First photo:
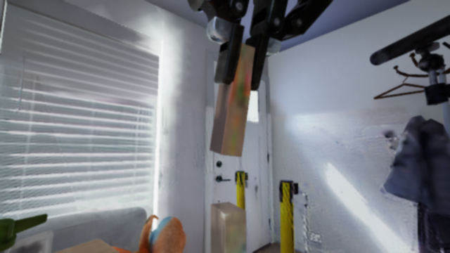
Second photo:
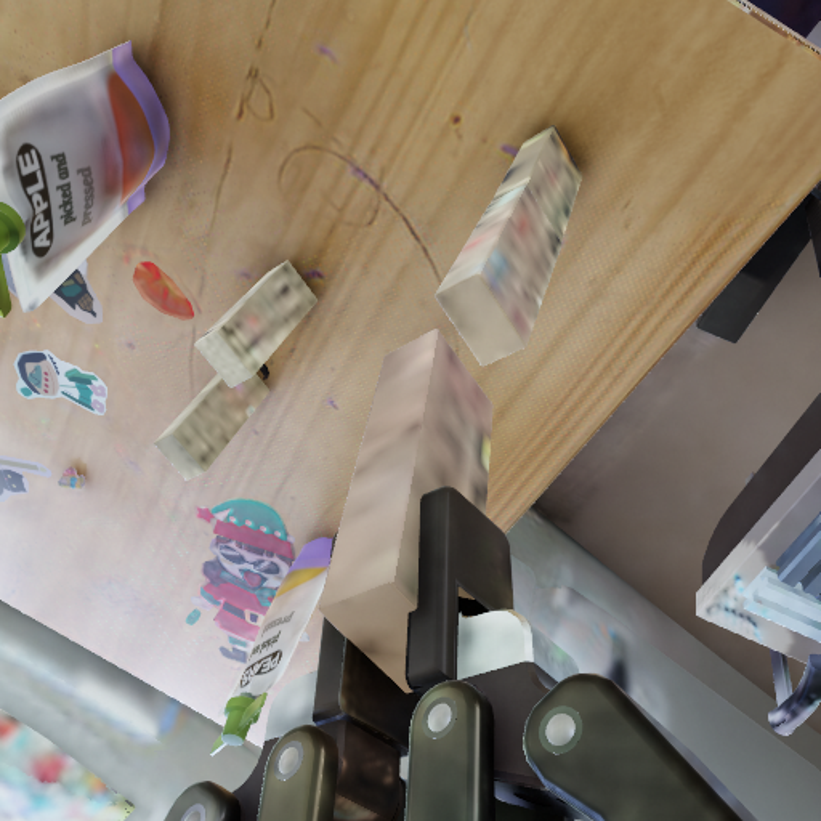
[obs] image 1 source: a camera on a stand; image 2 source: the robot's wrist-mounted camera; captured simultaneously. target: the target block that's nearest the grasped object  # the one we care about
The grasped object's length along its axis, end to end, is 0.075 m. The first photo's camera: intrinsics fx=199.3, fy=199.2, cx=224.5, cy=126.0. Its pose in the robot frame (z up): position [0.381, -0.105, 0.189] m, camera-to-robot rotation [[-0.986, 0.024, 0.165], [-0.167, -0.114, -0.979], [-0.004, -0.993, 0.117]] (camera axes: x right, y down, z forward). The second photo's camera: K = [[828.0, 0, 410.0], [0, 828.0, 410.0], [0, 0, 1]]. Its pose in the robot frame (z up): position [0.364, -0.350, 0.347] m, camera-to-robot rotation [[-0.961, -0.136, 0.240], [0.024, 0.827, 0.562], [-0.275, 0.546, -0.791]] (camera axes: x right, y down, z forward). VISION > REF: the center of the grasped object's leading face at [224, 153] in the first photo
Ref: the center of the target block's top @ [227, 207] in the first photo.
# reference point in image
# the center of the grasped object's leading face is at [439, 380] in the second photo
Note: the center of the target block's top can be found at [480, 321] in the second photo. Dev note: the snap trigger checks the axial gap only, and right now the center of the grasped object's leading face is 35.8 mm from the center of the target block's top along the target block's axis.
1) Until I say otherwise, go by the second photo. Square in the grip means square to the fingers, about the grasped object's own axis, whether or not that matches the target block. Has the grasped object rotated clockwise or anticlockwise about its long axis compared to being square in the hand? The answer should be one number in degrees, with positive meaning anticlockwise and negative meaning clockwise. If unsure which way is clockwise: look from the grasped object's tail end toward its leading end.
-0.6
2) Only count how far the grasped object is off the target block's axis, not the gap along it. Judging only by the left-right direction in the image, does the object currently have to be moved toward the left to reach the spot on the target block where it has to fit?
No
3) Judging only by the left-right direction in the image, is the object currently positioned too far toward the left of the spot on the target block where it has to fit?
Yes
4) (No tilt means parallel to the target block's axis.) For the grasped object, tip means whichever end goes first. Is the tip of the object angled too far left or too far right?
Too far left
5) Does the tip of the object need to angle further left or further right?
Further right
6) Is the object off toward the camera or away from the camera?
toward the camera
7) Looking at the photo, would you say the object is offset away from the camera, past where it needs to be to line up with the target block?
No
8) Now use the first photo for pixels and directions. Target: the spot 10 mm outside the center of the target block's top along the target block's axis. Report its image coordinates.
[227, 191]
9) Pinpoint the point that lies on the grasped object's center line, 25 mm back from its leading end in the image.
[229, 118]
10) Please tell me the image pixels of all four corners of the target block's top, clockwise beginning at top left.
[210, 203], [229, 201], [246, 210], [224, 213]
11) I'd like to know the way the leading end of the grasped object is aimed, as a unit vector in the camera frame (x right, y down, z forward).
[-0.15, 0.99, -0.05]
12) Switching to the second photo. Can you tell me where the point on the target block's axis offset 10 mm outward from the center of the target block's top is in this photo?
[472, 339]
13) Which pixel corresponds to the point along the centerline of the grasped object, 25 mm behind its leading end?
[428, 446]
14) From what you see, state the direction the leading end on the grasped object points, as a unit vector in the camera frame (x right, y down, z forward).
[0.12, -0.59, 0.80]
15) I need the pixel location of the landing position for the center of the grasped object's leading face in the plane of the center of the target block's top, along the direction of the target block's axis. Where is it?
[472, 311]
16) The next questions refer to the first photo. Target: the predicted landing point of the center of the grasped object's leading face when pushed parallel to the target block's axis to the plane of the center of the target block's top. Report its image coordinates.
[224, 205]
